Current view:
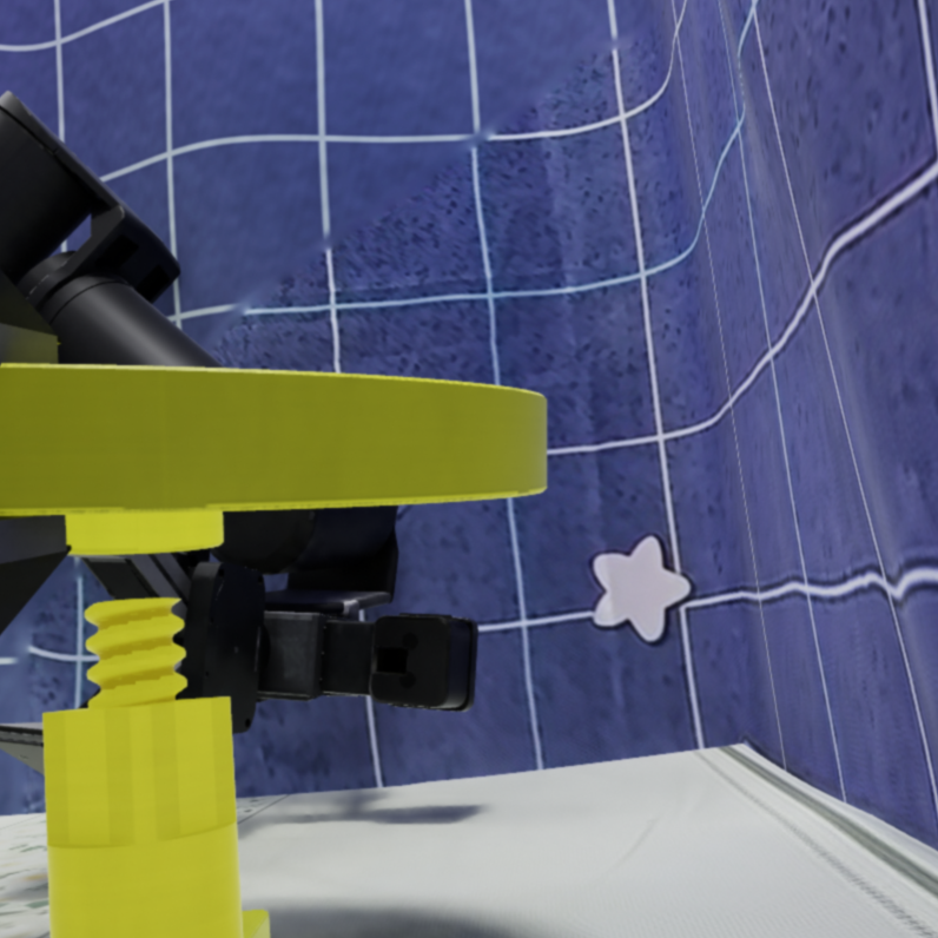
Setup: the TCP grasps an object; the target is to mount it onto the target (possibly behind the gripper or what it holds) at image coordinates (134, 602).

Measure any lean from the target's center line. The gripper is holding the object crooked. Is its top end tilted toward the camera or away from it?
toward
